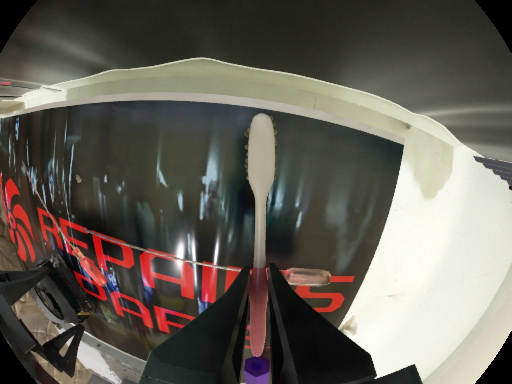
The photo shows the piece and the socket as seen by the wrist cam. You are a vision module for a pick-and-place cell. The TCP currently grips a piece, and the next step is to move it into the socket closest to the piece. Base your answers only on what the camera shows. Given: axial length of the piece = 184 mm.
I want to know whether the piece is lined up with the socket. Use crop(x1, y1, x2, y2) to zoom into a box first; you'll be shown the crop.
crop(210, 284, 310, 384)
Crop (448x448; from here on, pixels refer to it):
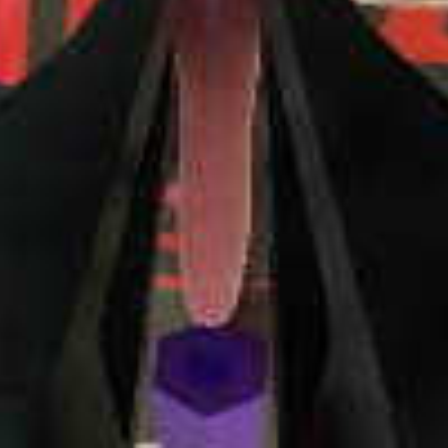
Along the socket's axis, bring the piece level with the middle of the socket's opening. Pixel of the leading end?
(211,379)
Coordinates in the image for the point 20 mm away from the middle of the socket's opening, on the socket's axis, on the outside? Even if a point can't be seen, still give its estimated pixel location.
(211,326)
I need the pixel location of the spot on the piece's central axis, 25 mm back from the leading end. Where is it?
(212,266)
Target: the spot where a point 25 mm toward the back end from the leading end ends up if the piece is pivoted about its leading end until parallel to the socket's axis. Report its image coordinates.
(210,257)
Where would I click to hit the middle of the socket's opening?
(211,366)
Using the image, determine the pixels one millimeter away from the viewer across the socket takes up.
3.6
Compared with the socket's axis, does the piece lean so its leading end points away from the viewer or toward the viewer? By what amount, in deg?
5° away
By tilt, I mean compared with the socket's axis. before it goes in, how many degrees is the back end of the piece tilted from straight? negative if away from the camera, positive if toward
+5°
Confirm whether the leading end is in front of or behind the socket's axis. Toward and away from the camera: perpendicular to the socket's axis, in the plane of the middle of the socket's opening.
in front
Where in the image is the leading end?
(210,321)
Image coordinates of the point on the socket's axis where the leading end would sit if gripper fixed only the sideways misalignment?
(211,307)
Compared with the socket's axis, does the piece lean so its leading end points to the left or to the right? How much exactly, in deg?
1° left
